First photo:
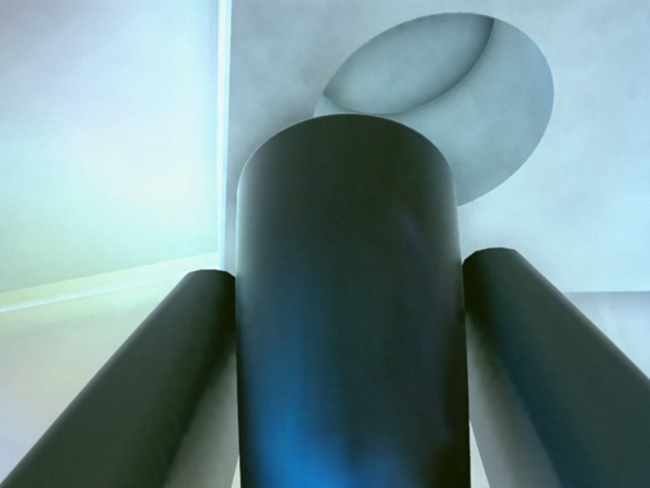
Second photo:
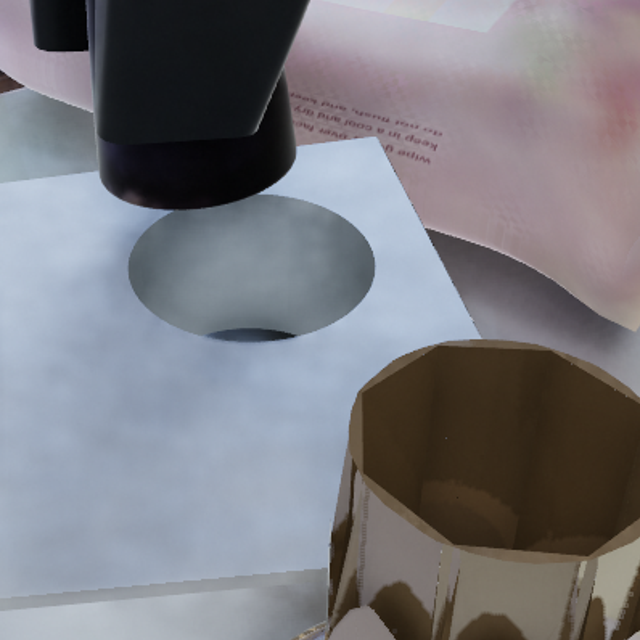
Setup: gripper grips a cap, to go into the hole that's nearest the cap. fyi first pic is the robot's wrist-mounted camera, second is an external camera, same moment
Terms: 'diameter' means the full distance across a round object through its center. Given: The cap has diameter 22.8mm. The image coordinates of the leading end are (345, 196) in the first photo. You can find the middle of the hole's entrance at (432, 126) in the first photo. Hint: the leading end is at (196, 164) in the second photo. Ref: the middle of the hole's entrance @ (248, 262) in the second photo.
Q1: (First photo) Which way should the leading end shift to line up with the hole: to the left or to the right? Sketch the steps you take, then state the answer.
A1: Leading end at (345, 196), hole at (432, 126)
Gap along the axis ≈ 7.2 mm
Pushed straight in, it lands at (336, 153)
Its miss has a component of 99.6 px to the left
Scale that way ≈ 8.94 px/mm
Offset = 99.6 / 8.94 = 11.1 mm
Answer: right
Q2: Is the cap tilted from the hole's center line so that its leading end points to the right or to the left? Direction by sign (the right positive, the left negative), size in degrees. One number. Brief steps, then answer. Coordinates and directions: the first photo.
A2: Leading end at (345, 196)
30 mm back along its center line: (354, 471)
If it were straight, that would be at (402, 462)
The difference has a component of 49.1 px to the left
At about 12.96 px/mm, that's 49.1 / 12.96 = 3.8 mm
Its back end leans asin(3.8 / 30) = 7° that way, so its leading end points to the right
Answer: 7
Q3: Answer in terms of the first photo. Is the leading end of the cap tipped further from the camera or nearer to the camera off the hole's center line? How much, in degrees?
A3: 0°
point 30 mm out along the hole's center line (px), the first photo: (517, 348)
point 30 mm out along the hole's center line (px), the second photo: (246, 21)
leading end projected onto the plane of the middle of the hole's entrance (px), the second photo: (198, 214)
